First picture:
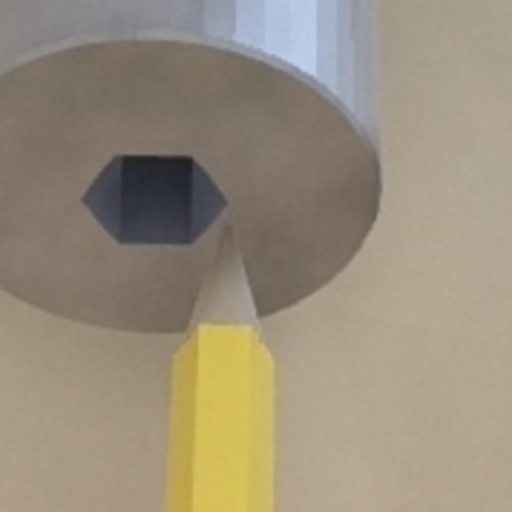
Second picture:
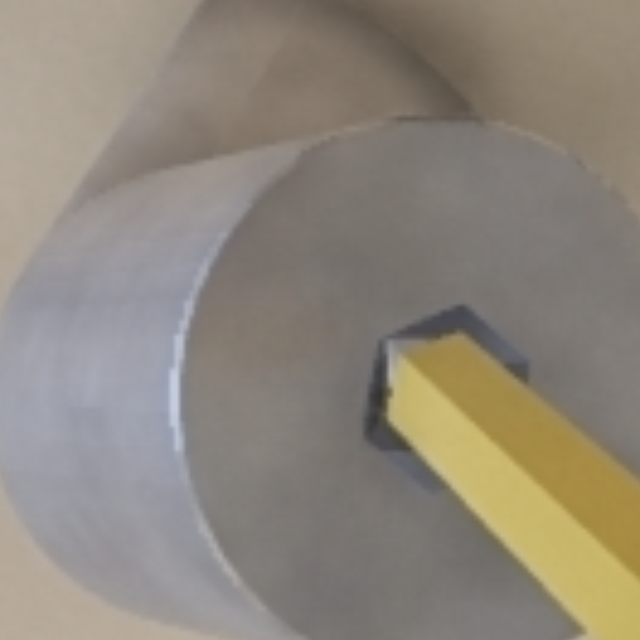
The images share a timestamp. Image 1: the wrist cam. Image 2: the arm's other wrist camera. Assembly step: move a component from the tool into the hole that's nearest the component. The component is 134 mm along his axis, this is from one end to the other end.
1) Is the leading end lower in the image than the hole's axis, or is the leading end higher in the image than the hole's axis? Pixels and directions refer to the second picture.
higher
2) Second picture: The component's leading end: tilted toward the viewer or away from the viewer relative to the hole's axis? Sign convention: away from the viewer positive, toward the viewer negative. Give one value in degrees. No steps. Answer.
9
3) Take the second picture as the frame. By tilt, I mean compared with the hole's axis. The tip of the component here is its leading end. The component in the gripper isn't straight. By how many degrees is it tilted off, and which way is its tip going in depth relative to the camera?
9°, tip away from the camera
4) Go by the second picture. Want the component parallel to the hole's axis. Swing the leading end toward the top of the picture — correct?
no
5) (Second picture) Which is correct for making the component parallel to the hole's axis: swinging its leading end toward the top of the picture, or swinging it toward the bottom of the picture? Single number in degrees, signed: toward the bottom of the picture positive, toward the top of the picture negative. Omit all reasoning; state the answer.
12
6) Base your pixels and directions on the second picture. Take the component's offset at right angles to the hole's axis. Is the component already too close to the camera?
Yes
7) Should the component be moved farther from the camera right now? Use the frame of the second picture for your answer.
Yes
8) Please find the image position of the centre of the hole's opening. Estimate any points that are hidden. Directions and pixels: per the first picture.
(154, 201)
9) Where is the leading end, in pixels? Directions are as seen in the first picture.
(227, 228)
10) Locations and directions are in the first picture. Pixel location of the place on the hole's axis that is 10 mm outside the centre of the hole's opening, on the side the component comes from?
(151, 301)
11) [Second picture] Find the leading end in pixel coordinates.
(392, 344)
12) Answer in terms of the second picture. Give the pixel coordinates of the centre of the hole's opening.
(447, 399)
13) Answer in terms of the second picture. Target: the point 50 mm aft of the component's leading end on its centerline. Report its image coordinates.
(595, 535)
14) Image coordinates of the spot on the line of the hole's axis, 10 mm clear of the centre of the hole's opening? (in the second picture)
(505, 399)
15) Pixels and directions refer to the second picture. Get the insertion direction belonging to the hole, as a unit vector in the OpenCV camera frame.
[-0.37, -0.02, 0.93]
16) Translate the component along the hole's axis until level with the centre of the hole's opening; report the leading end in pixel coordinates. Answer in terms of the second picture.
(377, 344)
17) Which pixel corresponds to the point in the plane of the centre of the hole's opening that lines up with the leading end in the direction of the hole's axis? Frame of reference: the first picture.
(227, 200)
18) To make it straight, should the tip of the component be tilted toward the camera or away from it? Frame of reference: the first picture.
The tip should be tilted 14° toward the camera.
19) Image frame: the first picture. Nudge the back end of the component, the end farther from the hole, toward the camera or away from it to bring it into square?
Away from it
